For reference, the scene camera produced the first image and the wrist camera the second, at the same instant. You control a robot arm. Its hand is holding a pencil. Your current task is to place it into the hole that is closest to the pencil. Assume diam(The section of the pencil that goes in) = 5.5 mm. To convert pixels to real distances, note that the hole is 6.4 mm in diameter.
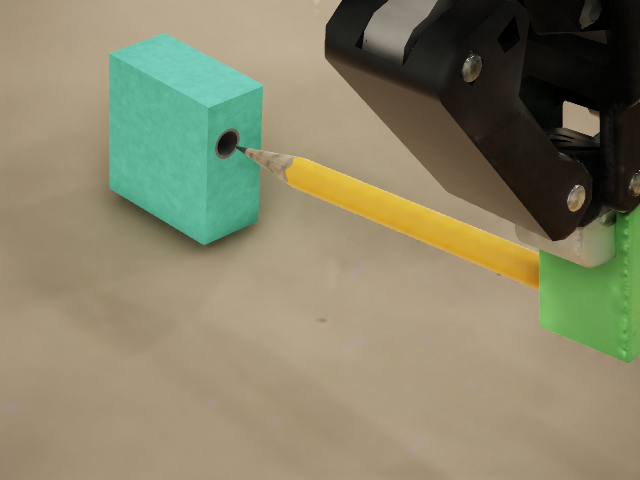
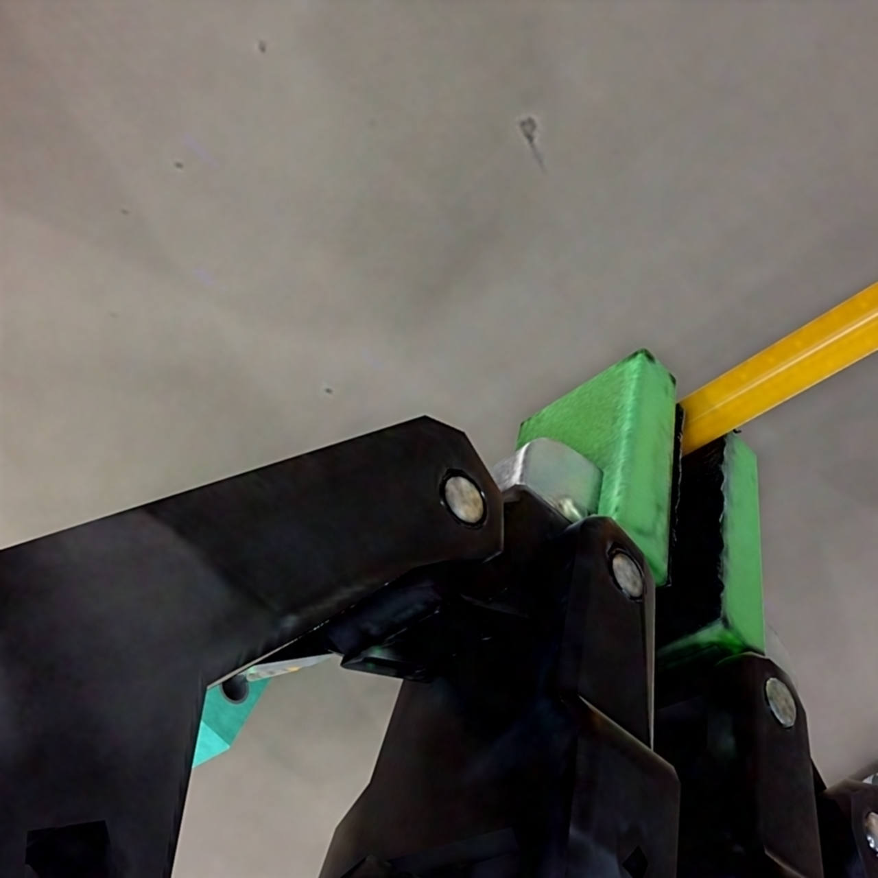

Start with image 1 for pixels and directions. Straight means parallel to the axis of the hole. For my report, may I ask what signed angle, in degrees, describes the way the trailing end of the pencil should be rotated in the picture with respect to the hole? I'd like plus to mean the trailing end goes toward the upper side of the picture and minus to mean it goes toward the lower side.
-5°
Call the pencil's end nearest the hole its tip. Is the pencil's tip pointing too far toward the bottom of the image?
Yes
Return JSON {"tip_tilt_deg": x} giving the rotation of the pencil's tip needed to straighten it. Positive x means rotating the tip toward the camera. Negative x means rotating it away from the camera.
{"tip_tilt_deg": 2}
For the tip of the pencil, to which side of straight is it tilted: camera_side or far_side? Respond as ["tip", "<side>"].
["tip", "far_side"]
